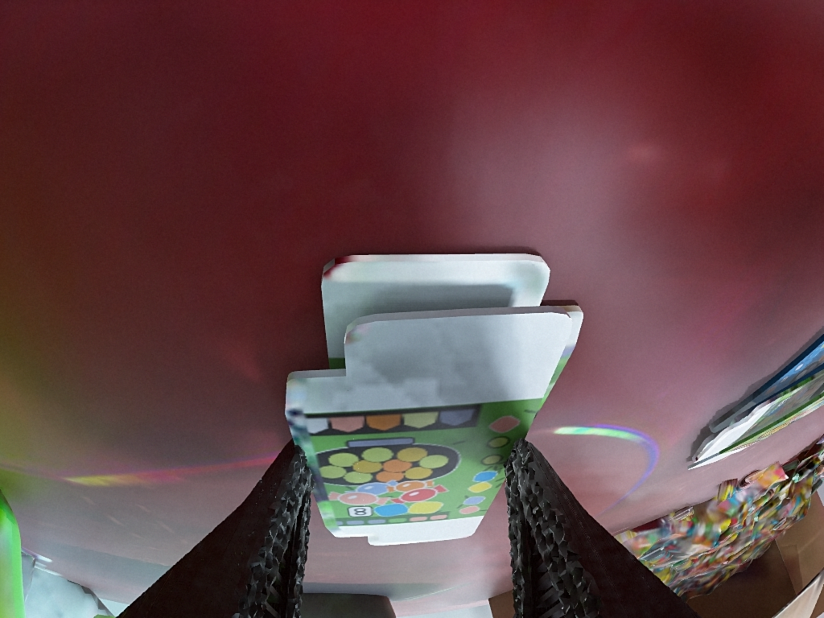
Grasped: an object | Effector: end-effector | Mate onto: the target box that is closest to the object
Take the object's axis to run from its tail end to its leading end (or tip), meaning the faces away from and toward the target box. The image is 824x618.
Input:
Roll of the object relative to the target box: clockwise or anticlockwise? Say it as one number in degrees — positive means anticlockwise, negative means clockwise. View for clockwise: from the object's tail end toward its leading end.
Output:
1
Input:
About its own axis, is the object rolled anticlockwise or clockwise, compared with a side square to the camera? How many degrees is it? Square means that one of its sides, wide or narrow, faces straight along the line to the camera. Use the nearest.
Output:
Clockwise, 6°
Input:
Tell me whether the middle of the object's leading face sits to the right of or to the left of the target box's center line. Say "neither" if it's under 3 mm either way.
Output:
Left
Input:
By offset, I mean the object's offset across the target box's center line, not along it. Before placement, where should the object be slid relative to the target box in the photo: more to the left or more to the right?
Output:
It should be slid more to the right.
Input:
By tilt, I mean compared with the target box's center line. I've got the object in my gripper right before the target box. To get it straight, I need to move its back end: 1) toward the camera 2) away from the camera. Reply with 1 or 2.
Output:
2
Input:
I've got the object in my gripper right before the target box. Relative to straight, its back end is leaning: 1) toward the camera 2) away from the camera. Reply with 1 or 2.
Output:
1
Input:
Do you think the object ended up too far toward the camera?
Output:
No
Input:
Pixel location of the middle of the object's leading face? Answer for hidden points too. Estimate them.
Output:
[411, 476]
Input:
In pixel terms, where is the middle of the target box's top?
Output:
[439, 433]
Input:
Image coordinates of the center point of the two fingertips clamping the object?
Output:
[413, 448]
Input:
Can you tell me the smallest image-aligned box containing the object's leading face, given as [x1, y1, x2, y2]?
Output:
[287, 307, 563, 539]
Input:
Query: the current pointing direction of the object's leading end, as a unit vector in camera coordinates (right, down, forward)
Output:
[-0.12, -0.66, 0.74]
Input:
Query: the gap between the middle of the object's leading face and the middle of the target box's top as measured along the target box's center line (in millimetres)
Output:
10.5 mm
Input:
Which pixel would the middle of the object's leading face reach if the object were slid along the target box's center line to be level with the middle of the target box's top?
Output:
[407, 445]
